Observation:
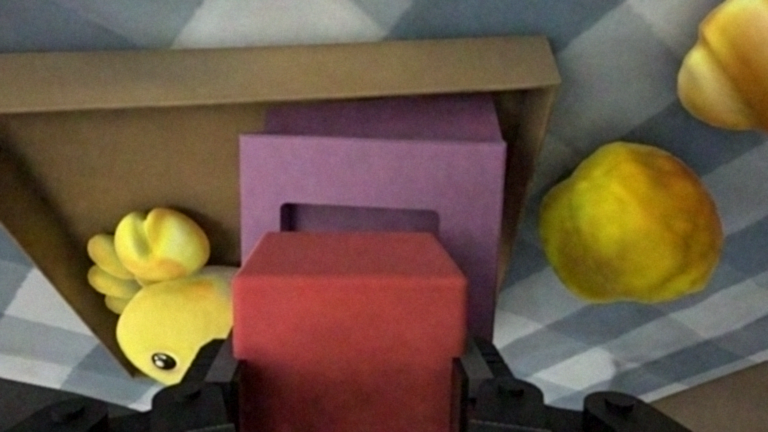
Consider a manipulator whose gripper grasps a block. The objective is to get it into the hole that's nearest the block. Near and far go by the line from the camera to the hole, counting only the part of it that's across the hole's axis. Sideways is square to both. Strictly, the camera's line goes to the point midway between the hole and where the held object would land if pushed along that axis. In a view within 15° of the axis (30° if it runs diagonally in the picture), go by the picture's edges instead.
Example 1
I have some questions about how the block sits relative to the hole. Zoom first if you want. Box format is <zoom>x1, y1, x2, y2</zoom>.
<zoom>210, 92, 550, 432</zoom>
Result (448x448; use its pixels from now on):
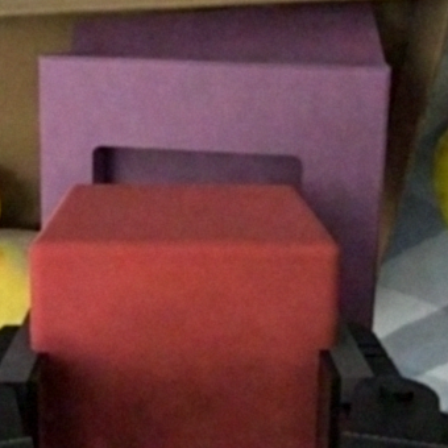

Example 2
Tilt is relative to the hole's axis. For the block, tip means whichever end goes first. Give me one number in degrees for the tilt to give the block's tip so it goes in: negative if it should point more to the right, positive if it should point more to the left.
-10°

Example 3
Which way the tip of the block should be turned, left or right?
It should be turned to the right.

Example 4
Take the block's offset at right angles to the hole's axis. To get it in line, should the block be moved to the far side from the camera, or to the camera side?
To the camera side, 3.4 mm.

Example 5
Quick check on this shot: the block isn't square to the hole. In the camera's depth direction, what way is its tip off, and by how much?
Away from the camera, 6°

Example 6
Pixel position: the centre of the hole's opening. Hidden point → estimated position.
[193, 254]

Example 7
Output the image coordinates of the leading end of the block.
[182, 292]

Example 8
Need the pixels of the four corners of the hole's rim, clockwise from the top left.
[91, 144], [303, 155], [293, 362], [92, 345]

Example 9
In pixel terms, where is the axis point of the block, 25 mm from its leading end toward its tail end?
[183, 336]

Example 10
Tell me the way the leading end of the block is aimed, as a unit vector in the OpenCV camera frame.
[-0.07, -0.18, 0.98]

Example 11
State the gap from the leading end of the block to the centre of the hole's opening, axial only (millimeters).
15.6

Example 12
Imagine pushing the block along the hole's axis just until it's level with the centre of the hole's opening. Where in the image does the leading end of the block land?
[194, 270]

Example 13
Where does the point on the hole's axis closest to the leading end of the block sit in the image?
[181, 275]

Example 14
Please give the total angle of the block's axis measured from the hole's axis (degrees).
12
